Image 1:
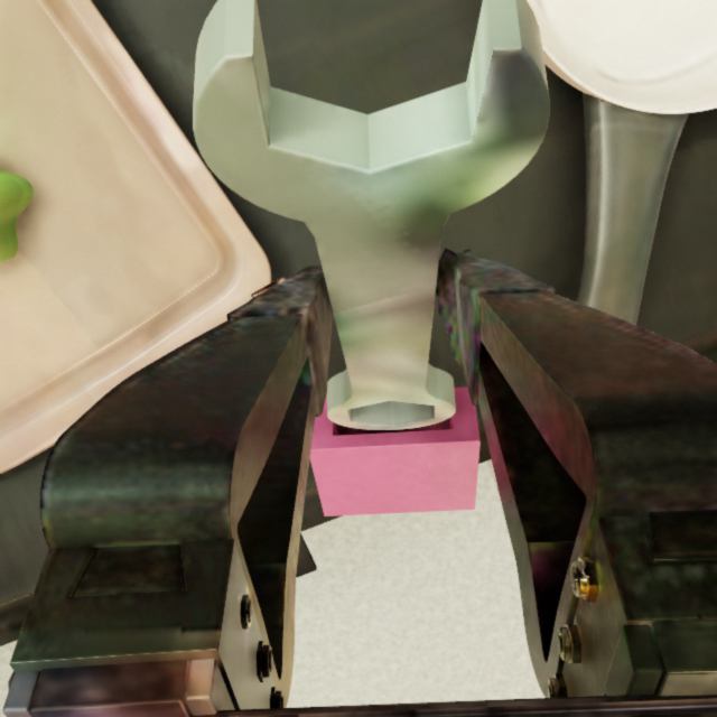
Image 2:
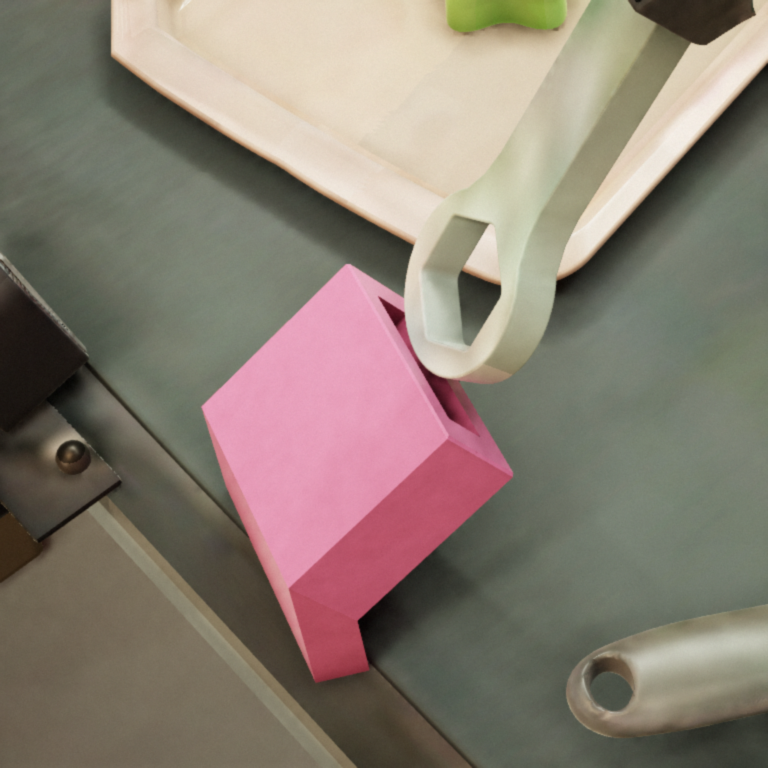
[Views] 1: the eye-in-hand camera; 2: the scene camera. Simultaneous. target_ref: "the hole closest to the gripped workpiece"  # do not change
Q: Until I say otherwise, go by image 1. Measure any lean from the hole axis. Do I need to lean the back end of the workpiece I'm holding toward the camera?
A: No.
